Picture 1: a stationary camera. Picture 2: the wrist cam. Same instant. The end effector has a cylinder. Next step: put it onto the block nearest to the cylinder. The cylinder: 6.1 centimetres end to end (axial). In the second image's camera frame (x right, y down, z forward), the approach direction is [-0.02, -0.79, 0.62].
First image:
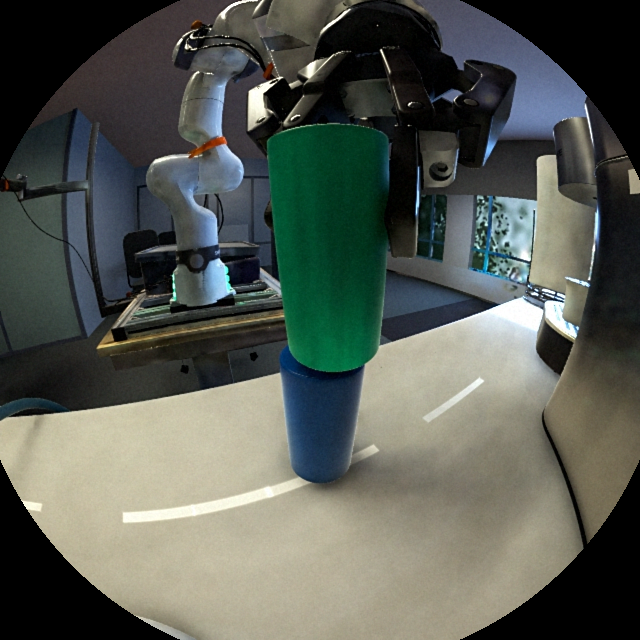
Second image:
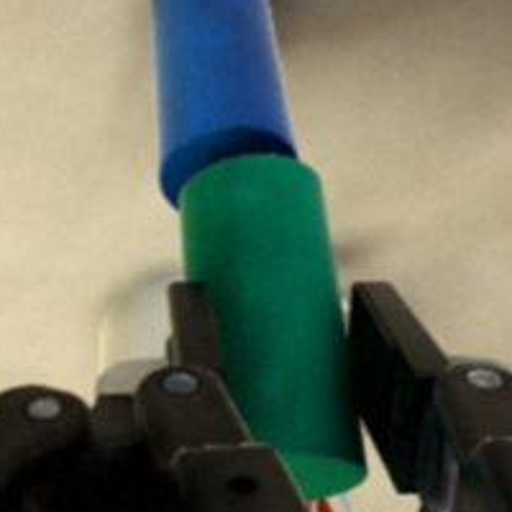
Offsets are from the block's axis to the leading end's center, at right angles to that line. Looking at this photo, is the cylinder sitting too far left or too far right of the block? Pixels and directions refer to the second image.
It's sitting too far right.
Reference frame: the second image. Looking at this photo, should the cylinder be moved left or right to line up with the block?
It should be moved left.
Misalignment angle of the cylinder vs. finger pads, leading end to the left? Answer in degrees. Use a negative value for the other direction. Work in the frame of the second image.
1
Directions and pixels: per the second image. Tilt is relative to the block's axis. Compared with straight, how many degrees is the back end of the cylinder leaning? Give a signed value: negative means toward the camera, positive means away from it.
+10°
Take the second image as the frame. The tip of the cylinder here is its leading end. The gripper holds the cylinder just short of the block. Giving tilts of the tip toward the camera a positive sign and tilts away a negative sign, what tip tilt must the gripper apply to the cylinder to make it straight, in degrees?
-10°
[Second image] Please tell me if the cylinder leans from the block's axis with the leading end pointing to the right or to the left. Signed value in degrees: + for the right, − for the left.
1
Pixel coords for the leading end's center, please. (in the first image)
[334, 341]
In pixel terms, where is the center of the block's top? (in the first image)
[322, 354]
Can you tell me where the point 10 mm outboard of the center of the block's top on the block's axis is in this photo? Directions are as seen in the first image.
[323, 327]
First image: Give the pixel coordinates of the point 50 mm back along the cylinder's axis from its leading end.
[329, 177]
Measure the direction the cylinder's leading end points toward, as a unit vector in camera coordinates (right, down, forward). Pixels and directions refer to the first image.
[0.05, 0.86, 0.51]
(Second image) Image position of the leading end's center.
[250, 195]
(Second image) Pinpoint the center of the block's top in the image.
[229, 178]
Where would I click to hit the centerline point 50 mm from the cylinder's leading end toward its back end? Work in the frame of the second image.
[275, 425]
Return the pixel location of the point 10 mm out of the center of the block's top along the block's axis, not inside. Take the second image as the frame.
[233, 213]
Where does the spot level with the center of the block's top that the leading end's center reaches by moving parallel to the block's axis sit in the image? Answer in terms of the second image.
[247, 177]
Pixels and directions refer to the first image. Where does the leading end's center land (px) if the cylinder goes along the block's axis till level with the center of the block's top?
[333, 355]
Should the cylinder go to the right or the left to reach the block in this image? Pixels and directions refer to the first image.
The left
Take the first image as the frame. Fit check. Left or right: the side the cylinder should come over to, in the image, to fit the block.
Left
